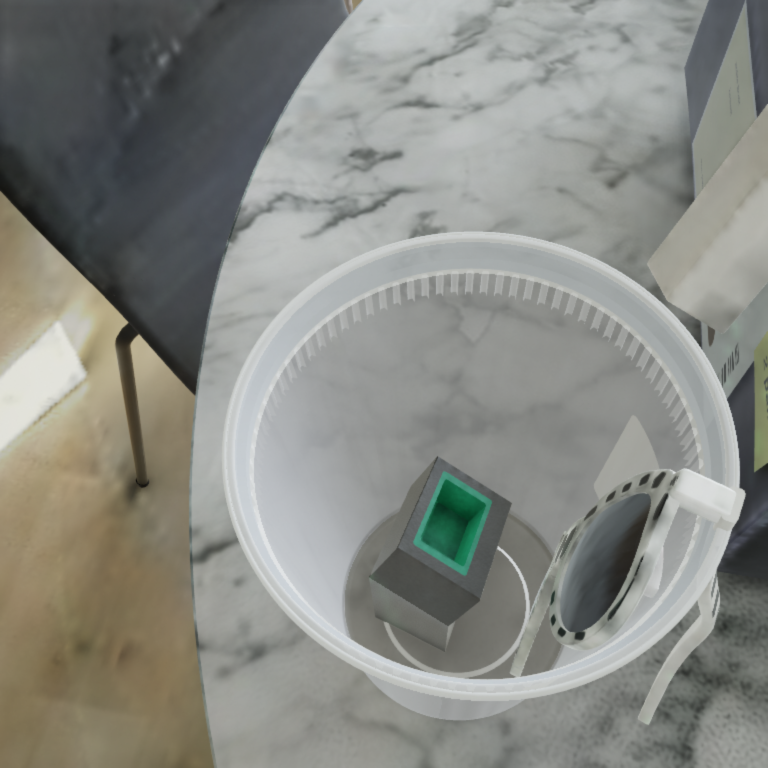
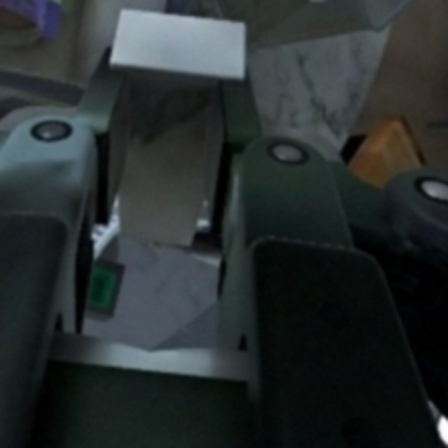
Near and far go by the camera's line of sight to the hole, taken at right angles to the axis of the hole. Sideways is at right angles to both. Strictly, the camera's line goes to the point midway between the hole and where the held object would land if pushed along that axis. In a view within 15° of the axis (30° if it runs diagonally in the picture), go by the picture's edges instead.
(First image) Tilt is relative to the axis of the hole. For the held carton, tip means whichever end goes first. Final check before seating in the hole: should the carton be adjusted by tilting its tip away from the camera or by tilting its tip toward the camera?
It should be adjusted by tilting its tip 18.3° away from the camera.

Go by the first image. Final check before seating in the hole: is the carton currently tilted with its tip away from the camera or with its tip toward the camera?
It is tilted with its tip 18.3° toward the camera.

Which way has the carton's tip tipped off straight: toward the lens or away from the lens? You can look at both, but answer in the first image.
Toward the lens, by 18.3°.

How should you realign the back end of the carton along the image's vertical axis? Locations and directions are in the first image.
Tilt it down
